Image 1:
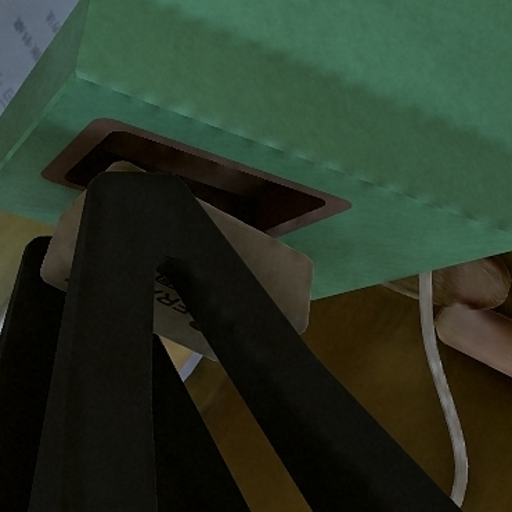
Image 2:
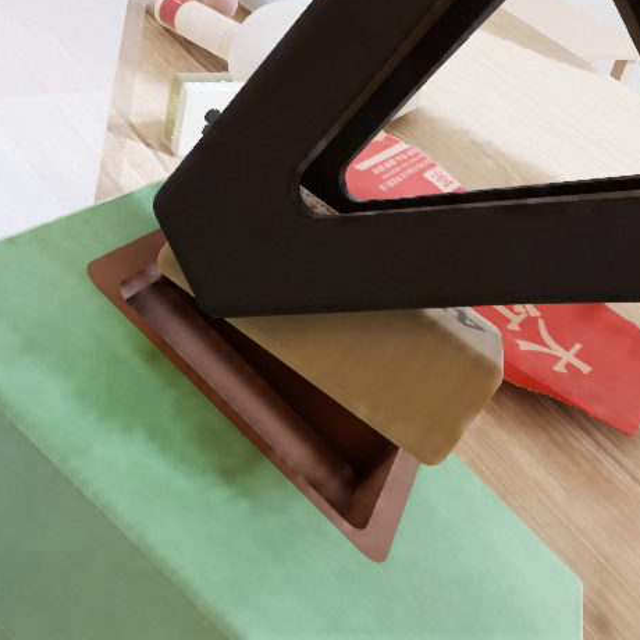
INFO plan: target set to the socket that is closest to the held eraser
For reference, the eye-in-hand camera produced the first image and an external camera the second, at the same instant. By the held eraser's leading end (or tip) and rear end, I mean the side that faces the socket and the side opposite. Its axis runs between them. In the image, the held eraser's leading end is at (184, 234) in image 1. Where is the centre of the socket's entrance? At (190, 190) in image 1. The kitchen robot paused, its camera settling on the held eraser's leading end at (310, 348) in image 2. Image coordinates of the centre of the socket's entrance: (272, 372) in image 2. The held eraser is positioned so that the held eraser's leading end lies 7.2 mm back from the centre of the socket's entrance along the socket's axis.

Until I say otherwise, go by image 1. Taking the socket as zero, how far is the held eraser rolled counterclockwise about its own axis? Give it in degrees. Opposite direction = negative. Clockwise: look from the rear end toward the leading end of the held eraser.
-1

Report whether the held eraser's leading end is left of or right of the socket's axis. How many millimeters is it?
Left, 0.2 mm

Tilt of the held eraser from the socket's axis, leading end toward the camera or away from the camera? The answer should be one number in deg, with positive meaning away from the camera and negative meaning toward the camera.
12

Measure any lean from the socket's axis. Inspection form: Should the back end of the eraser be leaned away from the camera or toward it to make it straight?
The back end should be leaned 12° away from the camera.

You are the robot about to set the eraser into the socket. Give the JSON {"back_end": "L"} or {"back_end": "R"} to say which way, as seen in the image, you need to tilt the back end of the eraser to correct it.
{"back_end": "R"}

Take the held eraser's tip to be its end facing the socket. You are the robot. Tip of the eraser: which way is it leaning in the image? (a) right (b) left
a

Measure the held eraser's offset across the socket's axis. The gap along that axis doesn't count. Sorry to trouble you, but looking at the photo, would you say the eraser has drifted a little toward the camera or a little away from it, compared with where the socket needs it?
away

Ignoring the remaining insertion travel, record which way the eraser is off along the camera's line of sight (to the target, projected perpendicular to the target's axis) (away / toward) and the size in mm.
Away, 3.0 mm
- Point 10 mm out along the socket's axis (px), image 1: (183, 245)
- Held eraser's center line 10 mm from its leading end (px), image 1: (172, 286)
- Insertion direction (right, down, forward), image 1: [0.15, -0.89, 0.42]
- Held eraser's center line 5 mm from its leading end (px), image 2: (334, 315)
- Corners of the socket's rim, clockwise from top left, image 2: (111, 286), (198, 237), (402, 441), (362, 537)
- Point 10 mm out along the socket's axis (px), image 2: (325, 319)
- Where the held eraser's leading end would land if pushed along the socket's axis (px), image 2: (272, 386)
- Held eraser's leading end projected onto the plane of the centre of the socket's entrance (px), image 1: (189, 196)

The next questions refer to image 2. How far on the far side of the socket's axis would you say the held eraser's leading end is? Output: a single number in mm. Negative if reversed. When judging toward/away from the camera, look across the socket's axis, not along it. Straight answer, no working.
-2.7

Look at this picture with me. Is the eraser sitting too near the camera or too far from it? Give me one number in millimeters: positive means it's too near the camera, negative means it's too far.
+2.7 mm
